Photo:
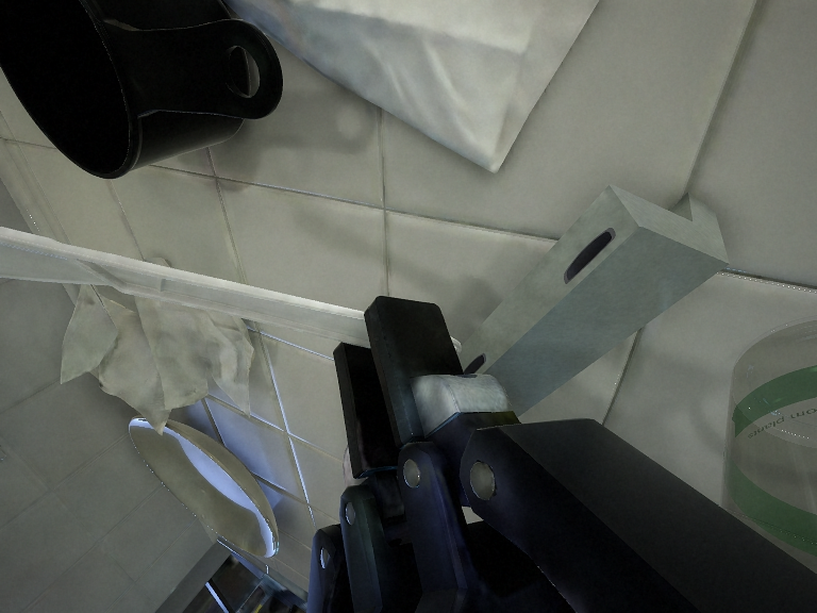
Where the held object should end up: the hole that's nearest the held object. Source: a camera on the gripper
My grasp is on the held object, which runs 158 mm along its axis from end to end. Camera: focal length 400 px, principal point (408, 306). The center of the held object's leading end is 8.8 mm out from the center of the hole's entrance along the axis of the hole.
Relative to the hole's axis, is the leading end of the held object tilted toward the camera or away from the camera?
Away
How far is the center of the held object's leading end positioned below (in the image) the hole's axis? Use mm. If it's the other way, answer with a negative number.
-5.0
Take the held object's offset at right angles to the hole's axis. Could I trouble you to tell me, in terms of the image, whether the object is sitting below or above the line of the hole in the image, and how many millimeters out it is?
Above, 5.0 mm
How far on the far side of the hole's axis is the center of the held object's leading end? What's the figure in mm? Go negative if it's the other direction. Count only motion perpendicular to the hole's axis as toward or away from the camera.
-5.4
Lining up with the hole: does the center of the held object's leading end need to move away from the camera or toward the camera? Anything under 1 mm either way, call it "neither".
Away
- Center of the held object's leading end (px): (459, 350)
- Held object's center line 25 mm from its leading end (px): (390, 335)
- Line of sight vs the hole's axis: 58°
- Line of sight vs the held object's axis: 53°
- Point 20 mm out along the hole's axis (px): (417, 358)
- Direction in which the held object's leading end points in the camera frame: [0.85, 0.23, 0.48]
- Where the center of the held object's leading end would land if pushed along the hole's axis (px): (483, 355)
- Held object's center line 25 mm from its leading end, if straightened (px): (385, 335)
